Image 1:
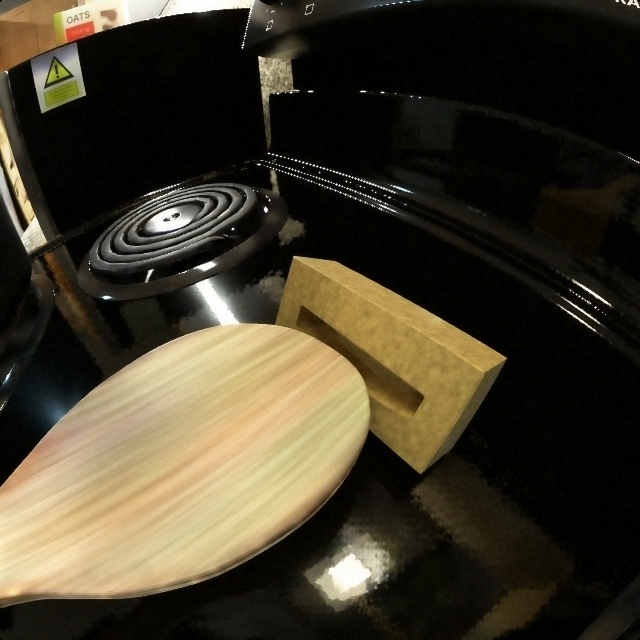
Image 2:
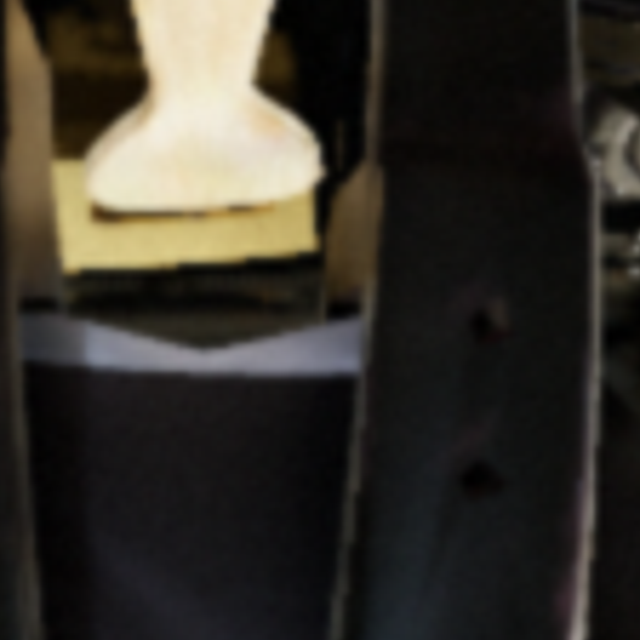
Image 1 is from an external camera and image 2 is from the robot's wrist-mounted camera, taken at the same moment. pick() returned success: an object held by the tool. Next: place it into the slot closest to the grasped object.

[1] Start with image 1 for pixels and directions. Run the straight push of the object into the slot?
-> No. Tilt the object's tail end 19° up in the image, pivoting on its leading end. Shift the object 3.5 mm down in the image and 4.2 mm toward the camera. Then slide it straight in.

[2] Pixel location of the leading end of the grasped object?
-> [328, 350]

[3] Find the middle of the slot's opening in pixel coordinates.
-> [347, 359]

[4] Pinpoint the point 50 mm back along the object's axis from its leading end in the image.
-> [177, 445]

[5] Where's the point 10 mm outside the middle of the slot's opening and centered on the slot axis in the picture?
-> [322, 364]

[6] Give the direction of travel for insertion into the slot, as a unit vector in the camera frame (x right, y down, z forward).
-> [0.73, -0.04, 0.68]

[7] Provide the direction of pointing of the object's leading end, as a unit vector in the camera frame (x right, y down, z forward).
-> [0.65, -0.36, 0.67]

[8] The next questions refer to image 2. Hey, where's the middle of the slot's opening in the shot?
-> [181, 202]

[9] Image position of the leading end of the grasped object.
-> [203, 201]

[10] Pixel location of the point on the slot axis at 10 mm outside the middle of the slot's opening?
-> [188, 204]

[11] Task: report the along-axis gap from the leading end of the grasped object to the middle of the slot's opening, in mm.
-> 3.4 mm

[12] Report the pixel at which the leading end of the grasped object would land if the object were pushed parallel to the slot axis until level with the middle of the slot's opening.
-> [200, 201]

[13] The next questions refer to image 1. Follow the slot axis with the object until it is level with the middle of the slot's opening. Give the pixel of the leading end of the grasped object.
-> [336, 349]

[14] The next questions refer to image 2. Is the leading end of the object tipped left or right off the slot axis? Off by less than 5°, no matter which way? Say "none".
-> right
